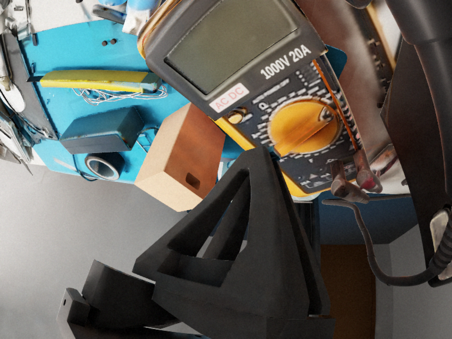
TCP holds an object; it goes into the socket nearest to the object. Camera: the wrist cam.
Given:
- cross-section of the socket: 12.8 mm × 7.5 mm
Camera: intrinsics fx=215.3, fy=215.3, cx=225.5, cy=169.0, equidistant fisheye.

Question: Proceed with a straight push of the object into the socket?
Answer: Not yet. Twist the object 7° clockwise, as seen from its back end. Then slide it straight in.
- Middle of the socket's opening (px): [193, 181]
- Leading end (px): [231, 168]
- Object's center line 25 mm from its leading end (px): [270, 155]
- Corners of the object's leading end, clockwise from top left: [226, 161], [236, 169], [235, 175], [225, 168]
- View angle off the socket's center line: 47°
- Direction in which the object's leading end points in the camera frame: [-0.78, 0.28, 0.56]
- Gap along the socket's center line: 0.0314 m
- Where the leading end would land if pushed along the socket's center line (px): [192, 181]
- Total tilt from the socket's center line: 1°
